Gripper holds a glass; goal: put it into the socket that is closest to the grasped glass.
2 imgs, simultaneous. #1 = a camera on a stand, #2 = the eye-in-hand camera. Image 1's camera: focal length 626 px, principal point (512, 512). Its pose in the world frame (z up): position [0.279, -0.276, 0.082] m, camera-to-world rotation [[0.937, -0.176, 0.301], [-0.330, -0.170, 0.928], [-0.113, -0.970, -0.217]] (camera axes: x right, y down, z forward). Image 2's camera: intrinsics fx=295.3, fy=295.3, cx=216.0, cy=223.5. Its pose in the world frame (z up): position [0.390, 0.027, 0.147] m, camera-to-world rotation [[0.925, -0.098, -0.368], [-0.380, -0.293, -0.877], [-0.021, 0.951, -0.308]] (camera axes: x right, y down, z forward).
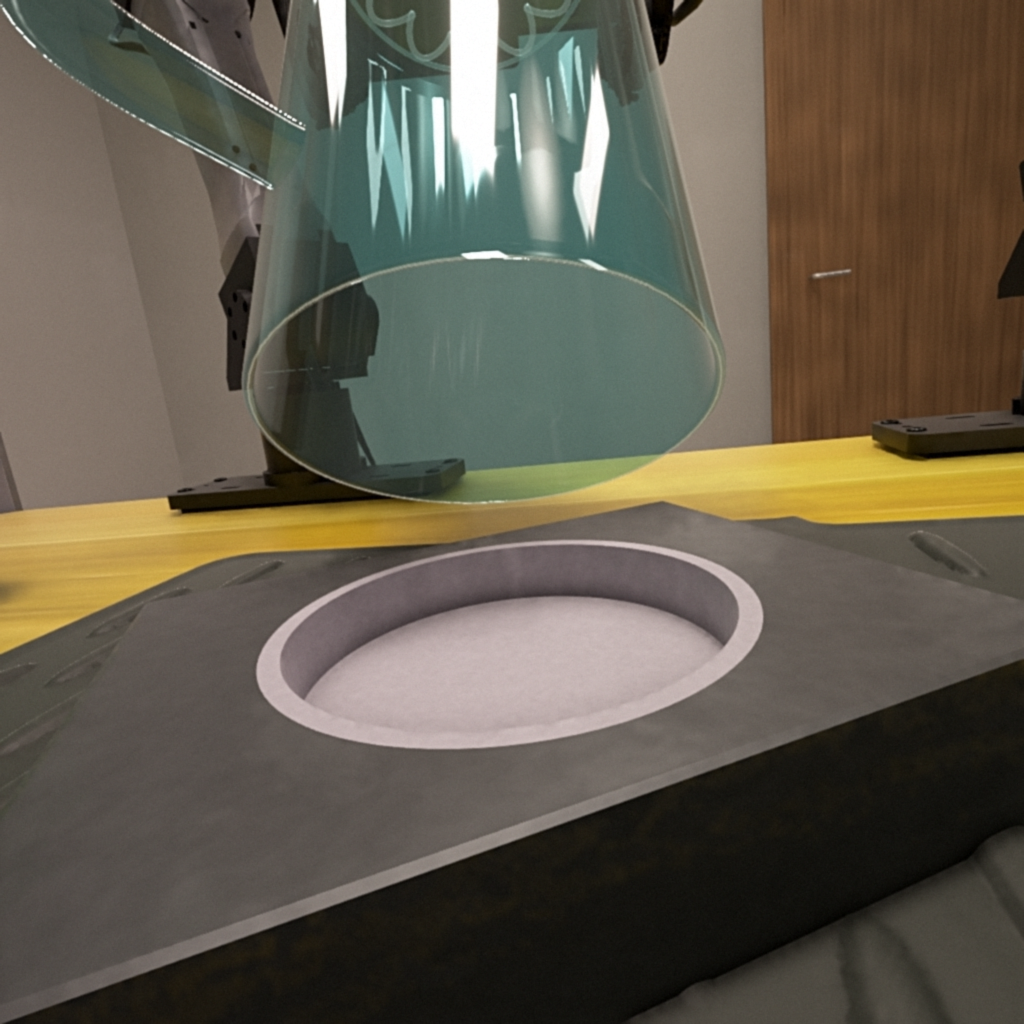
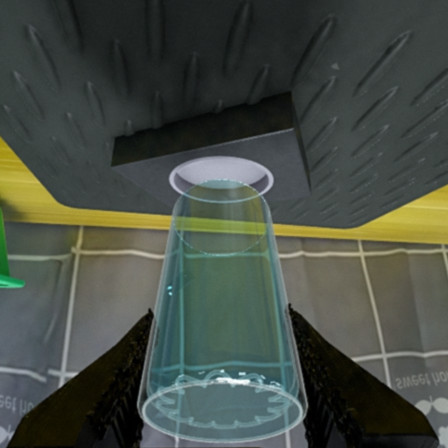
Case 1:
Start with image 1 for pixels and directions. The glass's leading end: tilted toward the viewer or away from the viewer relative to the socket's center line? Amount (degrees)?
33 deg toward
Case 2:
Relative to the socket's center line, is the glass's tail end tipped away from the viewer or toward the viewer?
Away
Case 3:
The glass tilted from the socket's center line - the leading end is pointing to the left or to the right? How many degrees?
4 deg left
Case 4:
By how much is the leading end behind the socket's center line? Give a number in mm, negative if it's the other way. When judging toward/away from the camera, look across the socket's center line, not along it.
1
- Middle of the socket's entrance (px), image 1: (507, 607)
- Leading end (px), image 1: (489, 421)
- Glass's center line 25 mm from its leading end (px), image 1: (483, 299)
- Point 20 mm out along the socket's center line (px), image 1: (494, 497)
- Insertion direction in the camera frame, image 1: [0.11, 0.97, 0.22]
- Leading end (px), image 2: (221, 221)
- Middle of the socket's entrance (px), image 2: (221, 183)
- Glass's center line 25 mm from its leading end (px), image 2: (221, 242)
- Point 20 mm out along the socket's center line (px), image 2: (220, 206)
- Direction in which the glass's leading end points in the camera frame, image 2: [0.01, -0.63, 0.78]
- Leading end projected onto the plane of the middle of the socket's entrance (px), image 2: (221, 182)
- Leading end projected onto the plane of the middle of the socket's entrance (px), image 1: (511, 605)
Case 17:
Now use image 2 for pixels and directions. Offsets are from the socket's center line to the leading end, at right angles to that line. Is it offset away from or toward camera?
Toward
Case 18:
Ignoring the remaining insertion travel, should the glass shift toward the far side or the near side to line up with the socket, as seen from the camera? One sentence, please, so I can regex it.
It should shift toward the far side.
